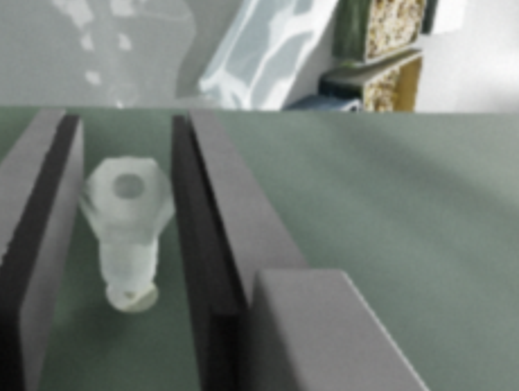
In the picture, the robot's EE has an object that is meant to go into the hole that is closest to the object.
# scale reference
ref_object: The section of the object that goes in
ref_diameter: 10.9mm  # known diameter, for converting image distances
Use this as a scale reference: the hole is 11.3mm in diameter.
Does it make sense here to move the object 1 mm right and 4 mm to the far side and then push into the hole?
Not yet. Tilt the object's back end 14 deg to the far side, pivoting on its leading end. Then make that move, and guide it straight in.
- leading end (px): [128, 268]
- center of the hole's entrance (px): [132, 290]
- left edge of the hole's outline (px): [106, 290]
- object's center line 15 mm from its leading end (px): [128, 222]
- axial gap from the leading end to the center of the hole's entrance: 10 mm
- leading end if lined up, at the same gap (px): [132, 254]
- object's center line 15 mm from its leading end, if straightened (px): [128, 207]
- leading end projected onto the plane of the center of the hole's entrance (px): [128, 305]
